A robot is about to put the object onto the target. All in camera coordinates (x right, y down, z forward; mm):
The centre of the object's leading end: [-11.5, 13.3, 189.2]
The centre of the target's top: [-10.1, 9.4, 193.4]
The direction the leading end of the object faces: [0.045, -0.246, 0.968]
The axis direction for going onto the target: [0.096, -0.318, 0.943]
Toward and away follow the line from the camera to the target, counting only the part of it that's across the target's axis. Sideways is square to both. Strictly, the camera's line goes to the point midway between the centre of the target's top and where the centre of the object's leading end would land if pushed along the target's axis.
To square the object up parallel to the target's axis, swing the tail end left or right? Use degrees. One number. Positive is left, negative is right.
1
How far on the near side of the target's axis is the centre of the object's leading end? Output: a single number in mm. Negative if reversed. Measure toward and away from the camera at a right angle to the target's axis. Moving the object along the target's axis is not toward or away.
-2.5
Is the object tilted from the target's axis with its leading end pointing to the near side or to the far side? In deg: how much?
Far side, 5 degrees
